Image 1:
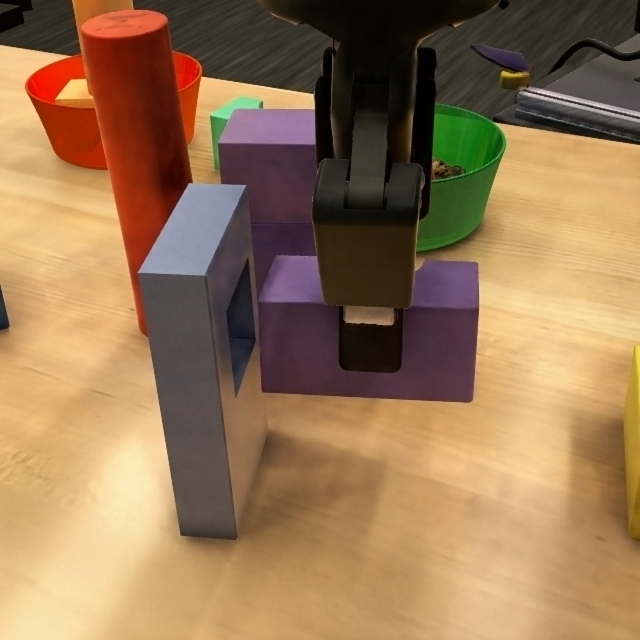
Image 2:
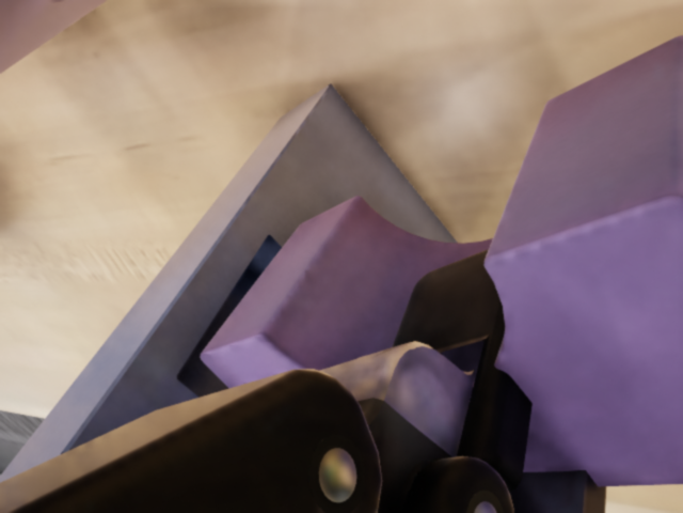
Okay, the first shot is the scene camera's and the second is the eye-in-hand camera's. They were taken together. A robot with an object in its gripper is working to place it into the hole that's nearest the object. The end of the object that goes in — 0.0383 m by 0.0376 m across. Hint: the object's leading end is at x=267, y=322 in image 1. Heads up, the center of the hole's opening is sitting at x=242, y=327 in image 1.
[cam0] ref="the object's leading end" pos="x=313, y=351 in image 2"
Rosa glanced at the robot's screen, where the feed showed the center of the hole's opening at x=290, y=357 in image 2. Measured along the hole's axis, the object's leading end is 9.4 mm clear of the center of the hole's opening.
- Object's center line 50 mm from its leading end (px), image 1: x=402, y=328
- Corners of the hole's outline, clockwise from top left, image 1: x=248, y=255, x=255, y=340, x=235, y=400, x=226, y=311
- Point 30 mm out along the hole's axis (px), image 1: x=322, y=331
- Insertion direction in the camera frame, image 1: [-0.99, -0.05, 0.14]
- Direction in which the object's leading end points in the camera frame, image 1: [-0.99, -0.04, 0.12]
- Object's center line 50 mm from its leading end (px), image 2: x=544, y=288
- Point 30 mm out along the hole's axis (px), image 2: x=398, y=330
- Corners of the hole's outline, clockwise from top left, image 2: x=268, y=233, x=374, y=343, x=313, y=492, x=175, y=377
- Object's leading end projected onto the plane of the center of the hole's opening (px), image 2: x=282, y=359
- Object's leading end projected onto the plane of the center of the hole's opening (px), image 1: x=242, y=321
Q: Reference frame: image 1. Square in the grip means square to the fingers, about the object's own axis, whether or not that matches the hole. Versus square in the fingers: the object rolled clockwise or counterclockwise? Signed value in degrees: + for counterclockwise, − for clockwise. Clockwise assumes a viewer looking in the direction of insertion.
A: -5
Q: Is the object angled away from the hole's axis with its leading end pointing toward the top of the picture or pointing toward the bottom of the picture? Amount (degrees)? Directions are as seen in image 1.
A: 0 deg
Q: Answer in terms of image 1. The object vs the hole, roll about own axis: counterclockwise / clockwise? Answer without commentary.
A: Clockwise
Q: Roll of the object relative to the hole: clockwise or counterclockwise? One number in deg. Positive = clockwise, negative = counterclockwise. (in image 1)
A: 5
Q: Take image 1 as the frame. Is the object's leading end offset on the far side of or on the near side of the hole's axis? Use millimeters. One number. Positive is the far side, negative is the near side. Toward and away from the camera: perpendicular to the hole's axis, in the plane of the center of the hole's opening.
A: 0.3
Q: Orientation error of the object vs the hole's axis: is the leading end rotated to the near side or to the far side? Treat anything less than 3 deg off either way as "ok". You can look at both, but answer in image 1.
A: ok
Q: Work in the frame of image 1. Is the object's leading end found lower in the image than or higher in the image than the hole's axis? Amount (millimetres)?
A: Higher, 2.1 mm
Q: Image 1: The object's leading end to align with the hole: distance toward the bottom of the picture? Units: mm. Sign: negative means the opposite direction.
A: 2.1
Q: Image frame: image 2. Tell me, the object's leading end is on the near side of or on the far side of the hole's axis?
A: Near side
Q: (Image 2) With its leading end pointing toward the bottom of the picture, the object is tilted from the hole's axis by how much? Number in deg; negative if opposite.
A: 1
